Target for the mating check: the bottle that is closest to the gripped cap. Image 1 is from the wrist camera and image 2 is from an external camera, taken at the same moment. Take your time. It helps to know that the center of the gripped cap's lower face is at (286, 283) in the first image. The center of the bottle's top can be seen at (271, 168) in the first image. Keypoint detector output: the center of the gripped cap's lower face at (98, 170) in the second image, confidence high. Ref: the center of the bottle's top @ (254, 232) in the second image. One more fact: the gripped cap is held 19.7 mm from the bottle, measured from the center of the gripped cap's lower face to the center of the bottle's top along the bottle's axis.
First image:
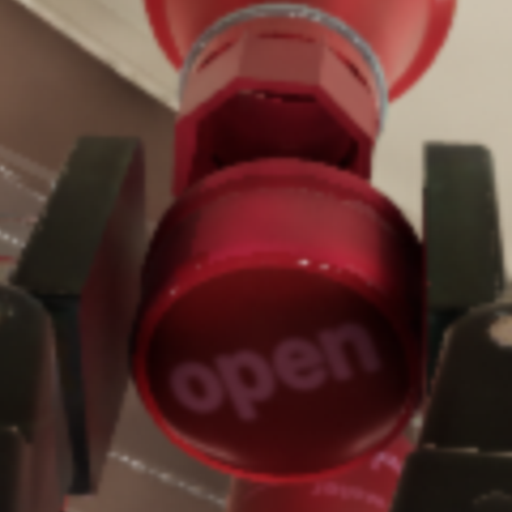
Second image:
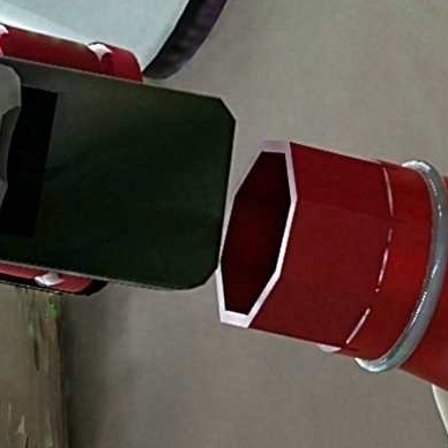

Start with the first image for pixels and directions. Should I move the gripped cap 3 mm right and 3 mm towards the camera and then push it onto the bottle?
Not yet. That move goes the wrong way. Shift the gripped cap 3 mm left and 3 mm towards the camera. Then push it straight on.
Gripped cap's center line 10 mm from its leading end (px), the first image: (281, 334)
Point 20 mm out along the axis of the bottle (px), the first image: (259, 257)
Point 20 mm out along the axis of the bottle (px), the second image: (97, 195)
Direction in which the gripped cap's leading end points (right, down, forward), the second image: [0.90, 0.22, 0.39]
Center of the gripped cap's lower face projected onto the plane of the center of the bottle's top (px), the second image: (252, 206)
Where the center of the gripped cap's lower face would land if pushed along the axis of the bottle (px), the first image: (296, 194)

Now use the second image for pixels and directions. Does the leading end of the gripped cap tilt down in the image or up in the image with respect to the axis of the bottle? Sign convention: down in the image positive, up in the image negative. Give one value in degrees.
-1

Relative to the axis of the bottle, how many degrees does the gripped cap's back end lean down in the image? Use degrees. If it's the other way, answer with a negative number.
1
